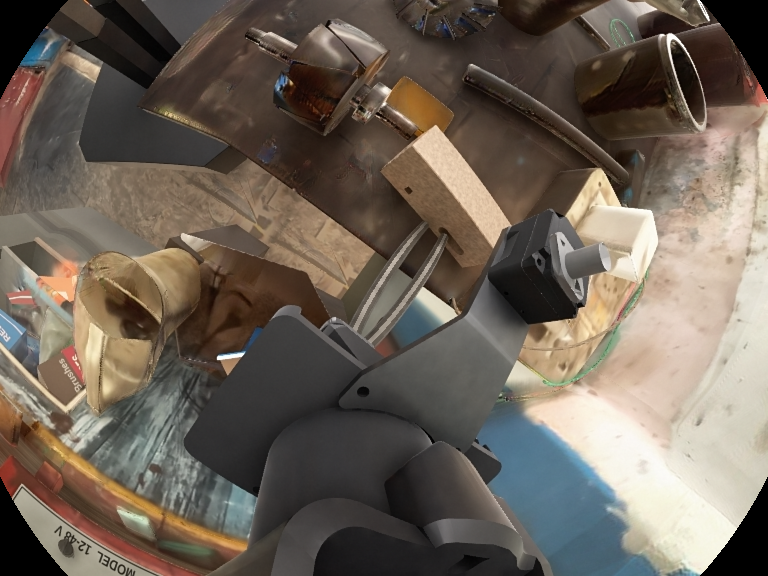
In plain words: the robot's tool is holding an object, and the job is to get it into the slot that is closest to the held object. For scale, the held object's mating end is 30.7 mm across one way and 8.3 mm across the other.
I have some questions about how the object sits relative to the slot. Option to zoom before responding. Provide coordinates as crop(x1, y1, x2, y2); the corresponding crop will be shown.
crop(310, 150, 500, 340)
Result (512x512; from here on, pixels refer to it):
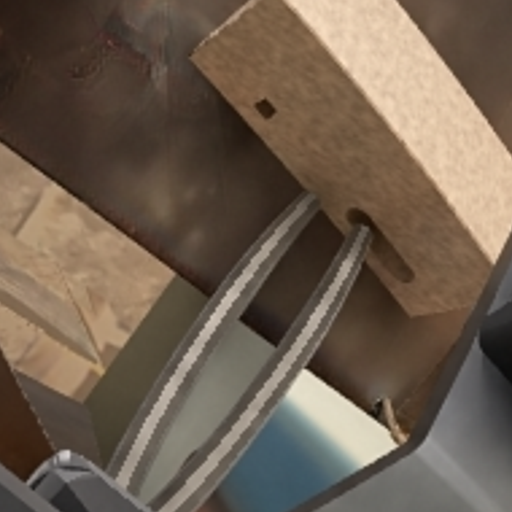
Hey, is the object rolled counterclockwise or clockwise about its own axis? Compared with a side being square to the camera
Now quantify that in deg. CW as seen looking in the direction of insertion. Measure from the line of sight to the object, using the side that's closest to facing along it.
Counterclockwise, 3°
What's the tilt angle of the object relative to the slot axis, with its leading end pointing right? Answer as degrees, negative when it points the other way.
-1
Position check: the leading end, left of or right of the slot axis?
Left
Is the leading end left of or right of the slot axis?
Left
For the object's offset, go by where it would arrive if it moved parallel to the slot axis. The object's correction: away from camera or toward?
Away from the camera.
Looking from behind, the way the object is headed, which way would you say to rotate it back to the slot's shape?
Clockwise.
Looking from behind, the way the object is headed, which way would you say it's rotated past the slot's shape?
Counterclockwise.
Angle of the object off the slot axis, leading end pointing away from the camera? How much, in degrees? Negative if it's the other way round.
2
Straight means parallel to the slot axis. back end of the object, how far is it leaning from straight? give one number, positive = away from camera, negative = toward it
-2°
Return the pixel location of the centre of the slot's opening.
(380, 246)
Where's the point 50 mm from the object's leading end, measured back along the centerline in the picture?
(256, 333)
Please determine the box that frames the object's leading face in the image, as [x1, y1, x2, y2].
[301, 190, 373, 240]
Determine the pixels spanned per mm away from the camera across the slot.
2.0
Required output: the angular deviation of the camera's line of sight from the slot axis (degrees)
52°
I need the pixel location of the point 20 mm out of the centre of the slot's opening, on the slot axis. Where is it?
(351, 291)
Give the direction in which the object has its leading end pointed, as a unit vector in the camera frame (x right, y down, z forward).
[0.52, -0.74, 0.43]
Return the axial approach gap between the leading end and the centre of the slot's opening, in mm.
3 mm
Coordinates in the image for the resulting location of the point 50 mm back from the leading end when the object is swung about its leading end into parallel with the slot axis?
(250, 333)
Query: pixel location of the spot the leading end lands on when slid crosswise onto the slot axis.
(377, 251)
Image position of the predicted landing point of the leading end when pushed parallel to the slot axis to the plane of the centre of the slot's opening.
(341, 210)
